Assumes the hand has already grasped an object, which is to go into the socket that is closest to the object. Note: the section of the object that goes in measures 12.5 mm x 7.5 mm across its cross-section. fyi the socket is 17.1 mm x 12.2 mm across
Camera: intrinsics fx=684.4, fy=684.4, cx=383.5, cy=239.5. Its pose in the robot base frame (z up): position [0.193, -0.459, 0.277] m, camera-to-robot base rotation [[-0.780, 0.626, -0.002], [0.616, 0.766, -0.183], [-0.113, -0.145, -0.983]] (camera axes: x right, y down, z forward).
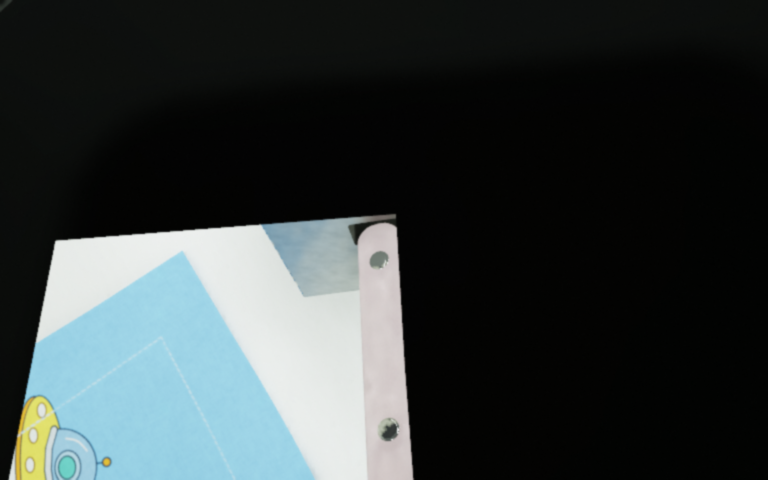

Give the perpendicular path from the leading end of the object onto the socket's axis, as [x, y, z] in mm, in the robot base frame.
[0.8, 0.4, -1.8]
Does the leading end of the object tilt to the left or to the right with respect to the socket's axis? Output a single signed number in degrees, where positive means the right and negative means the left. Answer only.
1
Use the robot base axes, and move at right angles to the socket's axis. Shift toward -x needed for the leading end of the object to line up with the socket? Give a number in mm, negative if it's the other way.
-0.8
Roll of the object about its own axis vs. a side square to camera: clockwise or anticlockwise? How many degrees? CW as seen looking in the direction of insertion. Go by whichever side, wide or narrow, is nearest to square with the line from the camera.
anticlockwise, 19°
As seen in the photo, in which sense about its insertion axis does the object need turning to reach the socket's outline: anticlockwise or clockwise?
clockwise
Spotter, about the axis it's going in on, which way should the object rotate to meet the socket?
Clockwise
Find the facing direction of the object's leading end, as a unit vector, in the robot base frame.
[-0.50, -0.79, -0.37]
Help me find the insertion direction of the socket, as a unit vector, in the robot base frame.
[-0.49, -0.79, -0.36]
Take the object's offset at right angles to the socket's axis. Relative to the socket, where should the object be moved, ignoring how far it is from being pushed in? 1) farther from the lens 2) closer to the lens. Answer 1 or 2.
1
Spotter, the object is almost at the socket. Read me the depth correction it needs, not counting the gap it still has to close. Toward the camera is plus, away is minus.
-2.0 mm
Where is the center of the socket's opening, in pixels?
(380, 231)
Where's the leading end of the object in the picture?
(381, 228)
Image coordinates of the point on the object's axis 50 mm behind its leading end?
(392, 402)
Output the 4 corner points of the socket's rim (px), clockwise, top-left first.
(347, 224), (408, 216), (413, 238), (355, 246)
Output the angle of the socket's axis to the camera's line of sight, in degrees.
59°
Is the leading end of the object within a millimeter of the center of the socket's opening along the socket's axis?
yes
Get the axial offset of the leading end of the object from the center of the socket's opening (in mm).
0.3 mm
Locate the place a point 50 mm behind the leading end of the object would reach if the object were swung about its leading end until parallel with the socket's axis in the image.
(394, 402)
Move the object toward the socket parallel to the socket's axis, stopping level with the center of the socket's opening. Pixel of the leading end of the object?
(381, 228)
